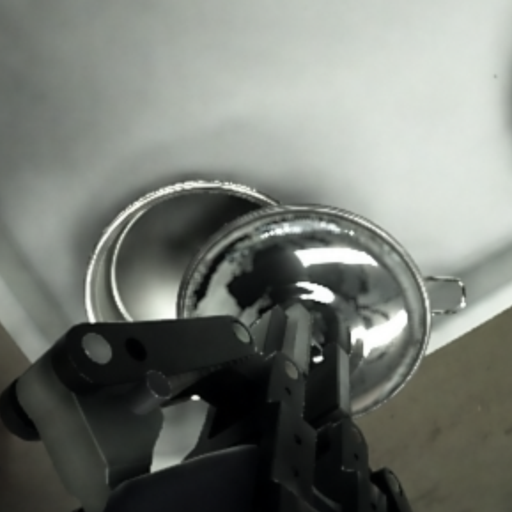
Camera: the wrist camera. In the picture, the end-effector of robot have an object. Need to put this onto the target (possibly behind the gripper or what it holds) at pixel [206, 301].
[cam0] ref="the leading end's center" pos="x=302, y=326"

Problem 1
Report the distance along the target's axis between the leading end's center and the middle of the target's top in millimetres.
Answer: 23.2 mm
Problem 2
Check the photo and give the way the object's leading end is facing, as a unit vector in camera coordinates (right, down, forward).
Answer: [0.08, -0.37, 0.92]
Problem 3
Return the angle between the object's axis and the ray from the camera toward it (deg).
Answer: 30
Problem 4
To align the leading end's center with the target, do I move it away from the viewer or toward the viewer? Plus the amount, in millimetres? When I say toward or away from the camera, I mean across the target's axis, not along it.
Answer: 8.8 mm toward
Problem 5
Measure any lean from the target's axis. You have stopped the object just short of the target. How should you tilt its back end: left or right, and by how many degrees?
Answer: Right, 15°
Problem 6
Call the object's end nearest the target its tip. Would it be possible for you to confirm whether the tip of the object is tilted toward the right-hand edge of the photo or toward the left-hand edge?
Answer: It is tilted toward the right-hand edge.
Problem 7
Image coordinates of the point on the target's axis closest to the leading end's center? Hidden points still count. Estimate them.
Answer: x=210, y=331
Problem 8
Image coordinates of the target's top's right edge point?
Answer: x=325, y=268
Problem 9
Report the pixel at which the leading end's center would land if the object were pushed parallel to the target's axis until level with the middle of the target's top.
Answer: x=290, y=298
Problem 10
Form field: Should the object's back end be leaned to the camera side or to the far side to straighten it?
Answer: The back end should be leaned 4° to the far side.
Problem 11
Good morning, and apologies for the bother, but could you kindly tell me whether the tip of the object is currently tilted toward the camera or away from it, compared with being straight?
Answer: Away
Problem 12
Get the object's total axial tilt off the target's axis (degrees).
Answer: 16
